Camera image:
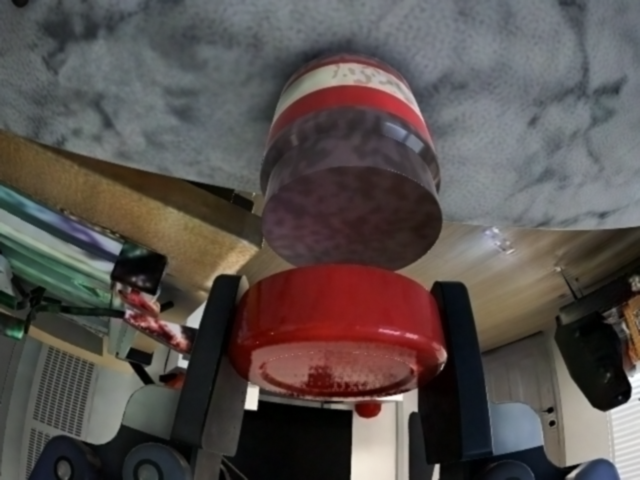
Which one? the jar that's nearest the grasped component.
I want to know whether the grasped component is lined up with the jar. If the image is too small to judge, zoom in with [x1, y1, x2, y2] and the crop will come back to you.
[240, 70, 610, 440]
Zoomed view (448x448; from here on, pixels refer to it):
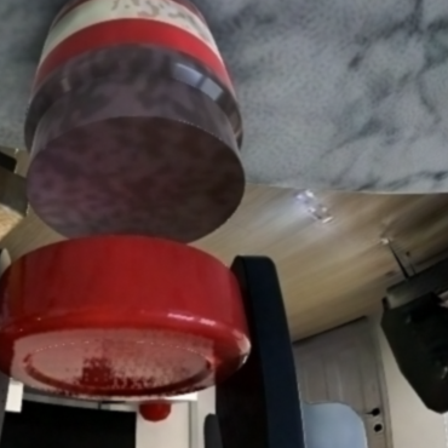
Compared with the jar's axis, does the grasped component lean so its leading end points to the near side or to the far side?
far side
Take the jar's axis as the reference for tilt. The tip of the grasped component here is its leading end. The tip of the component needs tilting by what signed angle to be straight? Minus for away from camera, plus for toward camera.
+7°
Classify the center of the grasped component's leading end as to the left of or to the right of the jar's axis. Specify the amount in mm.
left, 3 mm
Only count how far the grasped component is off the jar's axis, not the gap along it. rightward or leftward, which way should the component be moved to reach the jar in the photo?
rightward
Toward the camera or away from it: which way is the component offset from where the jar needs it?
Away
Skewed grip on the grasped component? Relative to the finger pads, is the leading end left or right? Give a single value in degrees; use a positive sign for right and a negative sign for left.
-1
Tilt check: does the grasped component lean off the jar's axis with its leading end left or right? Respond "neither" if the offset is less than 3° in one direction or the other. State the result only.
neither
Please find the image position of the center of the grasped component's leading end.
[118, 307]
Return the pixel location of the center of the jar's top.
[135, 200]
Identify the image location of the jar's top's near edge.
[137, 114]
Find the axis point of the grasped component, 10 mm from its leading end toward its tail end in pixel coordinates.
[117, 359]
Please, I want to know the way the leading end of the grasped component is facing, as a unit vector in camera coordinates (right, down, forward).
[0.05, -0.74, 0.67]
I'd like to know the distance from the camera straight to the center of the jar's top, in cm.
6.8 cm
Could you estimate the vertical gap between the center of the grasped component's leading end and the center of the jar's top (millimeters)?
16 mm
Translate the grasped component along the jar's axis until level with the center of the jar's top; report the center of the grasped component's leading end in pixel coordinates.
[119, 230]
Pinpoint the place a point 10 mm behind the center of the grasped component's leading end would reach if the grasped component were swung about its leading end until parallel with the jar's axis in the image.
[116, 360]
